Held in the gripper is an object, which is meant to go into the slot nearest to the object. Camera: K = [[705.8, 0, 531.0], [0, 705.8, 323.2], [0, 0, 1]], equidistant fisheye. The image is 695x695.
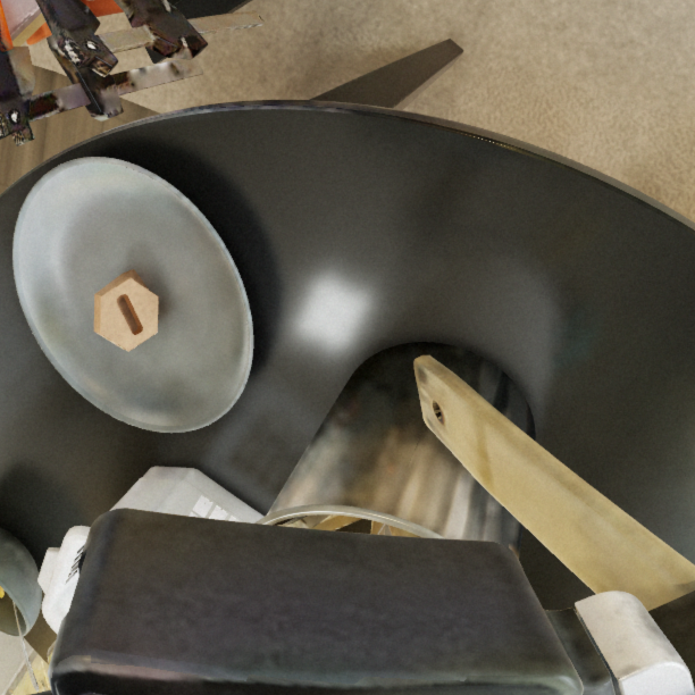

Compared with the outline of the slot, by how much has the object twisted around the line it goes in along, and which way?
Clockwise, 11°.
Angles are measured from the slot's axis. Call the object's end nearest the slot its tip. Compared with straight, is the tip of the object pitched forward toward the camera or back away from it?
The tip is pitched back away from the camera.
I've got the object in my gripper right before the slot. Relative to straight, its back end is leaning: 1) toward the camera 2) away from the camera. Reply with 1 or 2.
1
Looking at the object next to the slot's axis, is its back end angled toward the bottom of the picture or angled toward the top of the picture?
Down
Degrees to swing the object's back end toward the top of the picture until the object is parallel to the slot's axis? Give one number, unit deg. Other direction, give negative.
16
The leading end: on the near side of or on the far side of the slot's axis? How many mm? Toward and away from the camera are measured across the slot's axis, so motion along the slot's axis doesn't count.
0.5 mm to the near side
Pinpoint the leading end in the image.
(424, 387)
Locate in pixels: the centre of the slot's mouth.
(129, 314)
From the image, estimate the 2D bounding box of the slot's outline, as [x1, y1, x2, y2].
[114, 292, 144, 337]
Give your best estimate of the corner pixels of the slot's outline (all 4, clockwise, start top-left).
(114, 299), (126, 292), (144, 330), (133, 337)
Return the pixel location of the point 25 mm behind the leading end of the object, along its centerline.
(455, 419)
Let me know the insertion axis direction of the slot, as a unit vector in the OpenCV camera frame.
[-0.78, -0.10, 0.61]
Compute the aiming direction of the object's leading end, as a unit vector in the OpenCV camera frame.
[-0.49, -0.29, 0.82]
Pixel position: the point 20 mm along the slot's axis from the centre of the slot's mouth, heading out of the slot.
(139, 317)
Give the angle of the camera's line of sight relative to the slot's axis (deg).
20
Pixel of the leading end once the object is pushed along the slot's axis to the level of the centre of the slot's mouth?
(129, 313)
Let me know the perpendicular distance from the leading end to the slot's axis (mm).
0.7
